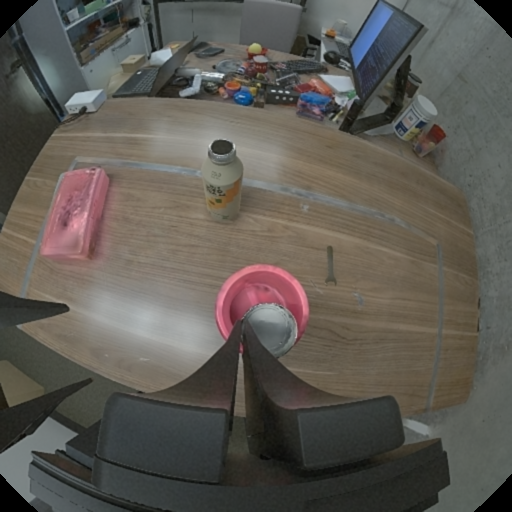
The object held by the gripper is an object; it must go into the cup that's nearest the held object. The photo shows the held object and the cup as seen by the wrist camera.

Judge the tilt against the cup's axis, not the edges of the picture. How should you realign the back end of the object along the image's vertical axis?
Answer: Tilt it up

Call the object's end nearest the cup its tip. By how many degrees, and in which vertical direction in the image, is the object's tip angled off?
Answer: 6° up

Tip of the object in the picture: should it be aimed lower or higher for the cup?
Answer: lower

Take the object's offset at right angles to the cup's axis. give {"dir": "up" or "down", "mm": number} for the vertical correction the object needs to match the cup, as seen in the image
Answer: {"dir": "up", "mm": 13}
